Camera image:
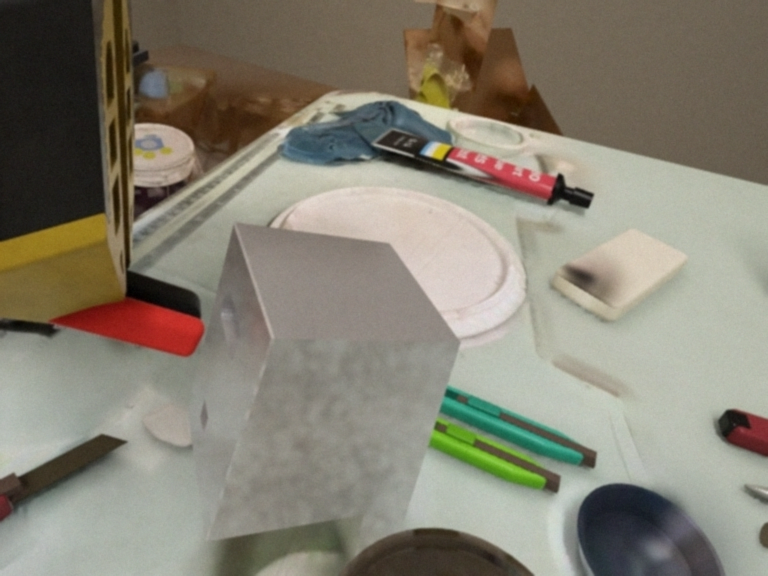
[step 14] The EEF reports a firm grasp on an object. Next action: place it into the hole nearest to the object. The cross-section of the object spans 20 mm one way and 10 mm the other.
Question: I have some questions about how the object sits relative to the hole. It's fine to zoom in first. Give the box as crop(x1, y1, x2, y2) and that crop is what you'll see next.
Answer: crop(40, 220, 250, 430)
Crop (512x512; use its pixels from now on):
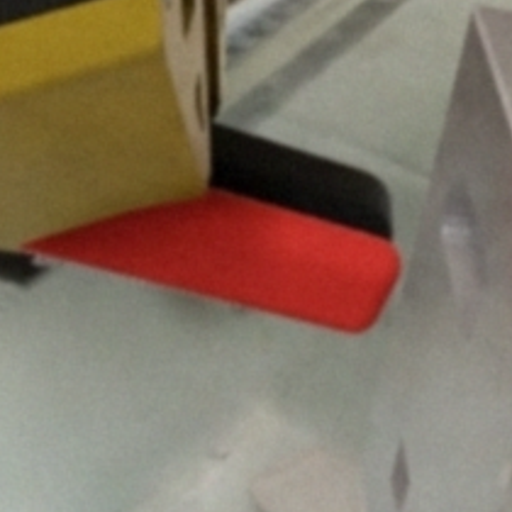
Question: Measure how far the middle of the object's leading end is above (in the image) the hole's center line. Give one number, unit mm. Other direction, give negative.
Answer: -1.1
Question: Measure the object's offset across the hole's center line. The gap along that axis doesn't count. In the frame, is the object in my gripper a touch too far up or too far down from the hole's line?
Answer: down
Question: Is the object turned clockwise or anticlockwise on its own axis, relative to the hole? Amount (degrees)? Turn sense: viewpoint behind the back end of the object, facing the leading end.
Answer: 6° anticlockwise
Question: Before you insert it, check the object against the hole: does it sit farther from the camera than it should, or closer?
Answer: Closer
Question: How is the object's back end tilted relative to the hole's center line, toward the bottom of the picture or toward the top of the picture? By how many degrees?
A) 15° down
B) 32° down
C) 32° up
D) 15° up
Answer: D
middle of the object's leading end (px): (387, 256)
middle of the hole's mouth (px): (462, 248)
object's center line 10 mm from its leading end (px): (288, 227)
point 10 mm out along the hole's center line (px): (365, 245)
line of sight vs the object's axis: 77°
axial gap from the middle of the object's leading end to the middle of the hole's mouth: 8.3 mm
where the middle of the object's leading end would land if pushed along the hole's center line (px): (468, 259)
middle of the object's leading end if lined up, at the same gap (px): (382, 245)
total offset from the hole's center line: 2.9 mm
